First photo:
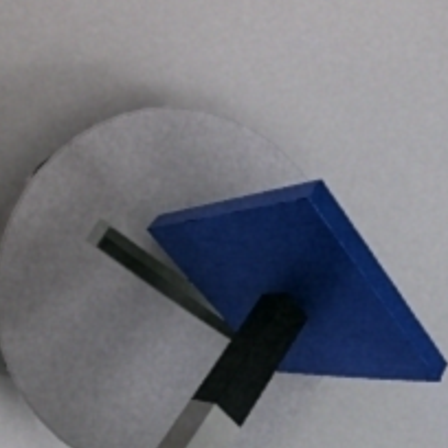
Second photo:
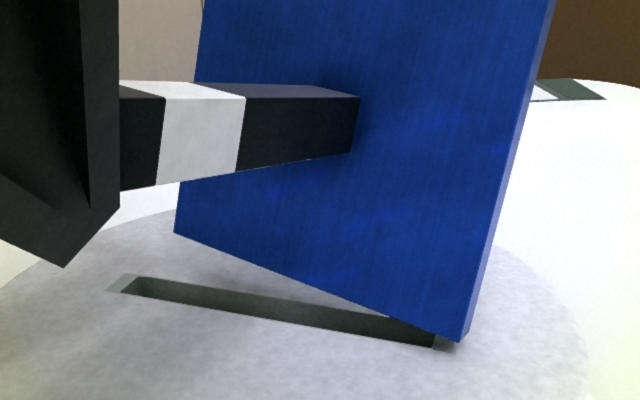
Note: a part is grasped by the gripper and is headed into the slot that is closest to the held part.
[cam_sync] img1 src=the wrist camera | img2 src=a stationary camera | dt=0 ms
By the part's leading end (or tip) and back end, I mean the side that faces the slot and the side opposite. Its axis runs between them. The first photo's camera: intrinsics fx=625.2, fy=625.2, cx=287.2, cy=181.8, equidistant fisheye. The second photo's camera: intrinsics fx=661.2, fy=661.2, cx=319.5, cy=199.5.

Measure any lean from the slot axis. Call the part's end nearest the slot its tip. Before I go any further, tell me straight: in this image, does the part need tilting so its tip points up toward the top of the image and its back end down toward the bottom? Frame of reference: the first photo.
Yes

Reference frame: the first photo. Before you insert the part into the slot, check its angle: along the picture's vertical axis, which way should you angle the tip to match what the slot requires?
Up

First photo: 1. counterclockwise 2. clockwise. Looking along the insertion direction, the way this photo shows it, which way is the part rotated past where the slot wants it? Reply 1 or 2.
2

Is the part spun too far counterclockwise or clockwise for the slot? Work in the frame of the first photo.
Clockwise

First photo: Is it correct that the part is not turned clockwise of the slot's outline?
No

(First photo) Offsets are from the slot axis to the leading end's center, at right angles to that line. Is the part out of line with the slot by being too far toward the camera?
No

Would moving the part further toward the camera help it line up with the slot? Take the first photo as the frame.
Yes

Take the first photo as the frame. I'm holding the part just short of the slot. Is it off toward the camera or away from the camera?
It's off away from the camera.

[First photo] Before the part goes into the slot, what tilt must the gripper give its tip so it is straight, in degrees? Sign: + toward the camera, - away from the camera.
-12°
